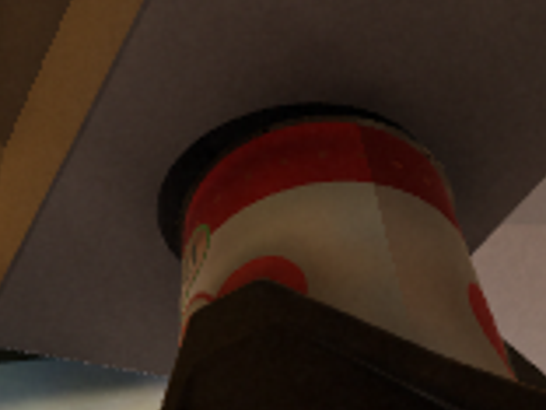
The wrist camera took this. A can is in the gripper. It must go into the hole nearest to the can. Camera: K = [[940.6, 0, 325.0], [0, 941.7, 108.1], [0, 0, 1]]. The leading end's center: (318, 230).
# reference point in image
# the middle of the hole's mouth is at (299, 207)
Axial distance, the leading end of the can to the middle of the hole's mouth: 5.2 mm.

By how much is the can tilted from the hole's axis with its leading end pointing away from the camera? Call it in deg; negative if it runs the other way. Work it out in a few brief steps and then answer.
If it were straight, the can would be seen about 50° from end-on
It's seen about 41° from end-on
Its tail end leans 50 - 41 = 9° towards the camera, so its leading end points away from the camera
Answer: 9
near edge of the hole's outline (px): (282, 105)
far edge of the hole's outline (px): (312, 291)
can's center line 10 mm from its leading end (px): (325, 272)
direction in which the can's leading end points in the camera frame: [-0.12, -0.54, 0.83]
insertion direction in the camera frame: [-0.13, -0.67, 0.73]
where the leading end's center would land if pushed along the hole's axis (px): (314, 207)
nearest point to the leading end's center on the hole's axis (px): (302, 231)
